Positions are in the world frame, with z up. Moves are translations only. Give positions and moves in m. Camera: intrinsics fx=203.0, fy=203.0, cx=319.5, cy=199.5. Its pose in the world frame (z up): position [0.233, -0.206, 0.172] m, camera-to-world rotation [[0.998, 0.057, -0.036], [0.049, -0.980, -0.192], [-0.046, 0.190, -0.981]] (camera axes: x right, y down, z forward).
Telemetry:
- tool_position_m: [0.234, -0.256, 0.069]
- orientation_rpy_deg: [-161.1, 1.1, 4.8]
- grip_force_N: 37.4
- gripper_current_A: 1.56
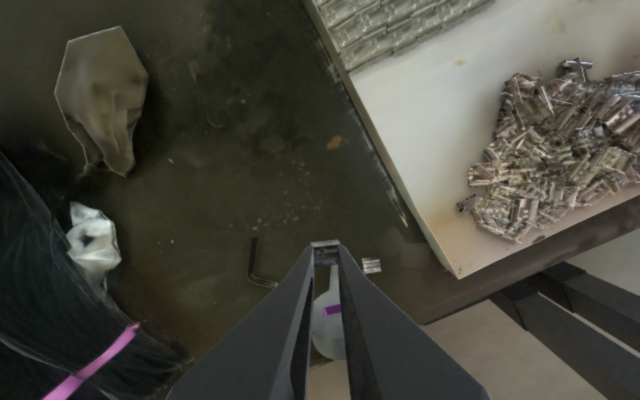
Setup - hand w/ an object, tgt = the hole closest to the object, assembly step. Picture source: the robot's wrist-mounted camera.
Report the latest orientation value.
[-161.1, 1.1, 4.8]
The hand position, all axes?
[0.234, -0.256, 0.069]
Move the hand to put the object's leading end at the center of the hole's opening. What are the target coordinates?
[0.243, -0.283, 0.069]
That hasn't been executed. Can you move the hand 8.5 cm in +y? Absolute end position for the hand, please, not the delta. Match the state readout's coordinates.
[0.234, -0.171, 0.069]
